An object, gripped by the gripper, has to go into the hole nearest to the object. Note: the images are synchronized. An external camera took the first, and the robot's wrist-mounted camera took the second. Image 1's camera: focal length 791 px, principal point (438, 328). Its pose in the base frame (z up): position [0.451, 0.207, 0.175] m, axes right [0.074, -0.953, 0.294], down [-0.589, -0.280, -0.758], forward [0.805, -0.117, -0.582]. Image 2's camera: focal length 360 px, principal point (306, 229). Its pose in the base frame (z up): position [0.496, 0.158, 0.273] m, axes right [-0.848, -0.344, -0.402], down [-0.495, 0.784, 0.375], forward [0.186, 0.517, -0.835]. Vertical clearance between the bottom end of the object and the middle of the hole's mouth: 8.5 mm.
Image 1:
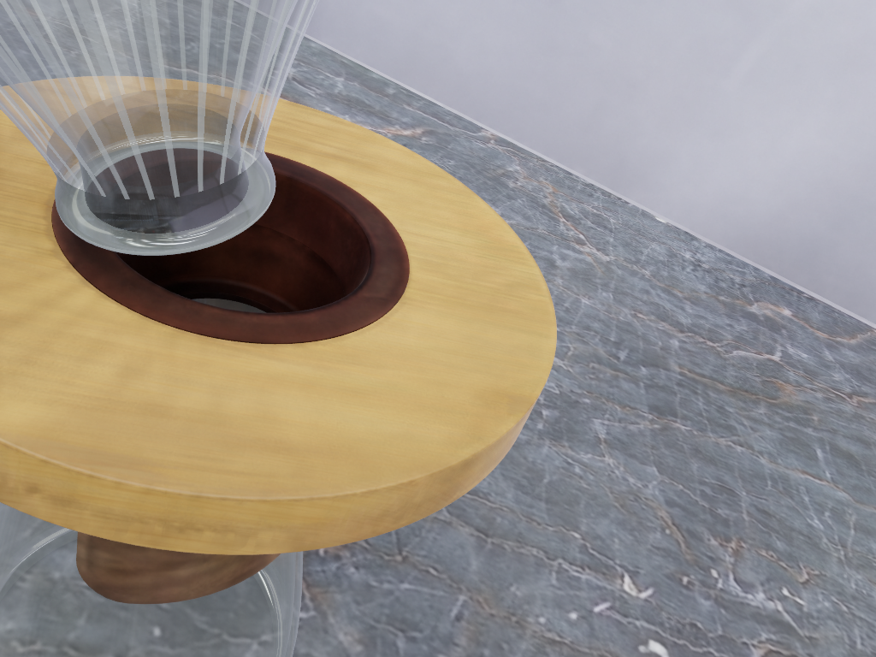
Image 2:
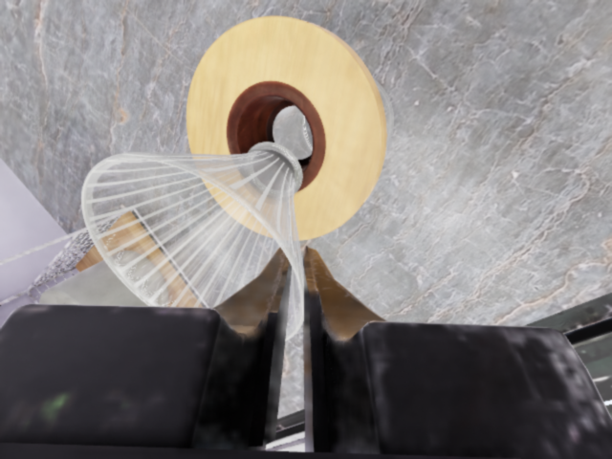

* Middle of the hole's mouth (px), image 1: (243, 228)
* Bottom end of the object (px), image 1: (170, 193)
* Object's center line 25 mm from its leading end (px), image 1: (139, 43)
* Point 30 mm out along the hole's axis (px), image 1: (272, 68)
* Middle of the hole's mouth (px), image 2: (273, 141)
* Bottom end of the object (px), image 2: (274, 170)
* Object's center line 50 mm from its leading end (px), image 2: (227, 224)
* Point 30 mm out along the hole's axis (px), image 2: (243, 151)
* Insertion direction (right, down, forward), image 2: [0.40, -0.37, 0.84]
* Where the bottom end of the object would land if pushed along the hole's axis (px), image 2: (281, 166)
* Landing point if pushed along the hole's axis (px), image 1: (165, 236)

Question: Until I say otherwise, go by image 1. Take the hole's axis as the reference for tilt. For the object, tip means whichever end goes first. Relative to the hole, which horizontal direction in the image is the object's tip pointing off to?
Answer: Right

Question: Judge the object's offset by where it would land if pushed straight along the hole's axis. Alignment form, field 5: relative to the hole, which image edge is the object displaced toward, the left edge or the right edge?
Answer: Left edge

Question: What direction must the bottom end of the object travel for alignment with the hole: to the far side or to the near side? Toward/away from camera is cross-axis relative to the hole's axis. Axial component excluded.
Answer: Far side

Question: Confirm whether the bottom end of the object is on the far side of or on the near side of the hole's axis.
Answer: Near side

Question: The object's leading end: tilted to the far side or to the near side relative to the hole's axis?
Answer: Far side

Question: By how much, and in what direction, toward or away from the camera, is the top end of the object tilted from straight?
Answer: 5° toward the camera

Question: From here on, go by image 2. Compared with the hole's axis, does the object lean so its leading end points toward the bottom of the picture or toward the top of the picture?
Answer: Up

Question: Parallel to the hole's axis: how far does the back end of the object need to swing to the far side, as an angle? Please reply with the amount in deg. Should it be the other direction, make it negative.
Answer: -4

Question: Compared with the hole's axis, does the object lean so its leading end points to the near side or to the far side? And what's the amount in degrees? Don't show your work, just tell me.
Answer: Near side, 4°
